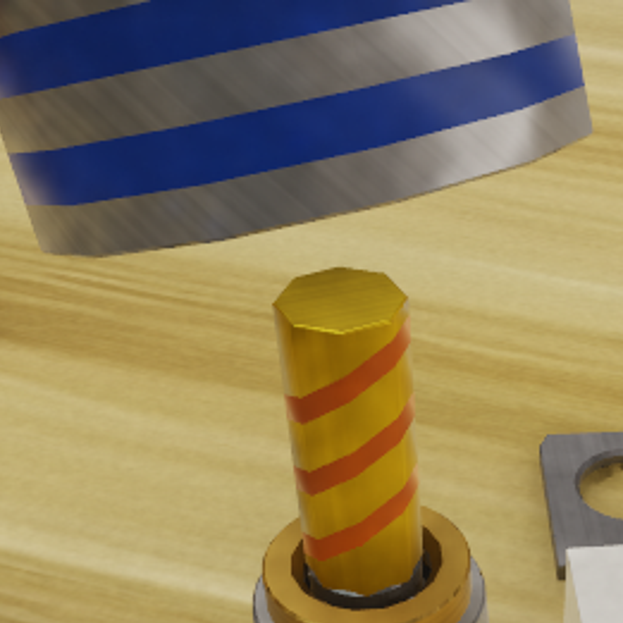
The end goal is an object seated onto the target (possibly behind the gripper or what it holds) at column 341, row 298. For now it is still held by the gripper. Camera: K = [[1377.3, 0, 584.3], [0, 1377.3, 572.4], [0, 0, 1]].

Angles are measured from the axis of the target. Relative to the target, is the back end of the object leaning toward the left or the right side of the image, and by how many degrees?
Toward the left side, 9 degrees
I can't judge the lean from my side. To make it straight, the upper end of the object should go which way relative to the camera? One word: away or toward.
toward
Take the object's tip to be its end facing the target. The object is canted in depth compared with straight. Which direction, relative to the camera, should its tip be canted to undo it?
Away from the camera
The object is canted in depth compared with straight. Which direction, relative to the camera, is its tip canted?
Toward the camera
